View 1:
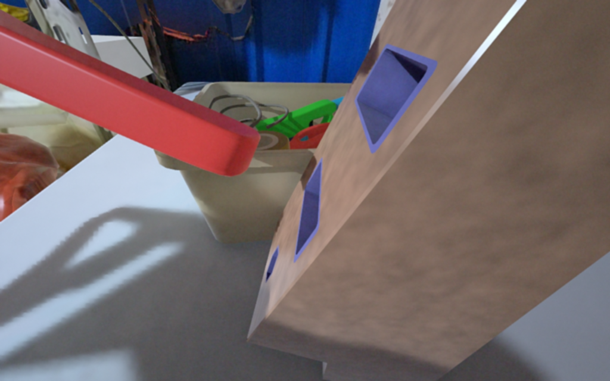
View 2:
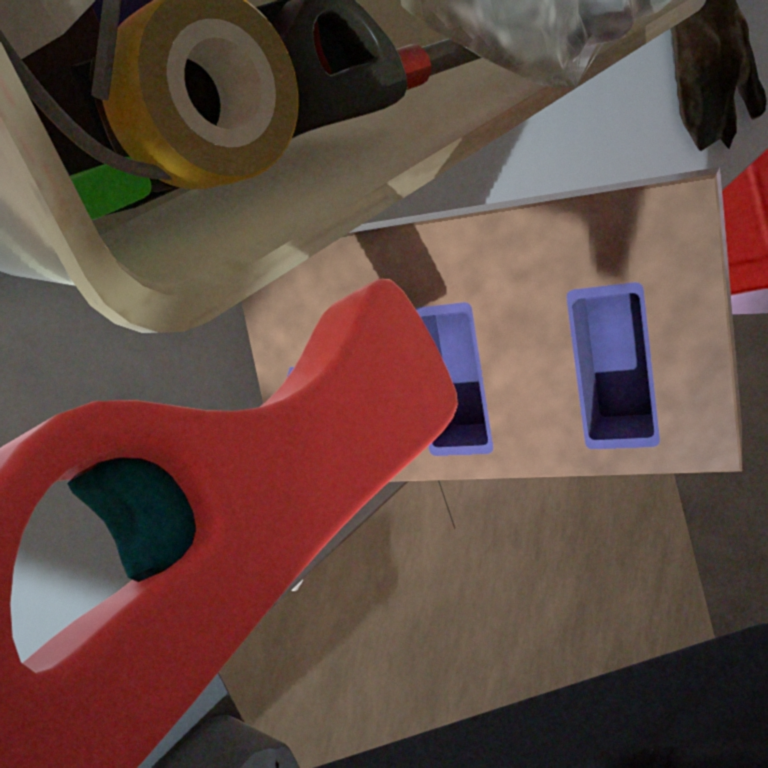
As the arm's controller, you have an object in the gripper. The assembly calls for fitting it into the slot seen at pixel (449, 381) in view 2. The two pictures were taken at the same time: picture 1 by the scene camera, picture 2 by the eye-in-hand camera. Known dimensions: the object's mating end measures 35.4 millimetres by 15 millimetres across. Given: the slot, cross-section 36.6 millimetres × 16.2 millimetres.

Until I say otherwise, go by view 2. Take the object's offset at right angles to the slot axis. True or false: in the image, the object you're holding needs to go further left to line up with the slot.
False
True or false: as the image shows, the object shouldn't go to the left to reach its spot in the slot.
True
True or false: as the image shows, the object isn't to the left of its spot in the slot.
False
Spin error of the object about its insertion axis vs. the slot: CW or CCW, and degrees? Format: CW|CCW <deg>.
CCW 19.6
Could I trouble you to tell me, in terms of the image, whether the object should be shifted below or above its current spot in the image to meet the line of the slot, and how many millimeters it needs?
Below, 14.8 mm
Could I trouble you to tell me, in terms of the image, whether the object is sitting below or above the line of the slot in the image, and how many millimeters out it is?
Above, 14.8 mm
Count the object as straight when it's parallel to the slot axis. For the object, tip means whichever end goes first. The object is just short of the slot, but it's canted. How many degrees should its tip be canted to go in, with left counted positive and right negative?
-1.7°
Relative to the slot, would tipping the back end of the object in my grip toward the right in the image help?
No
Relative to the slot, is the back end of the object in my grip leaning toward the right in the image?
Yes
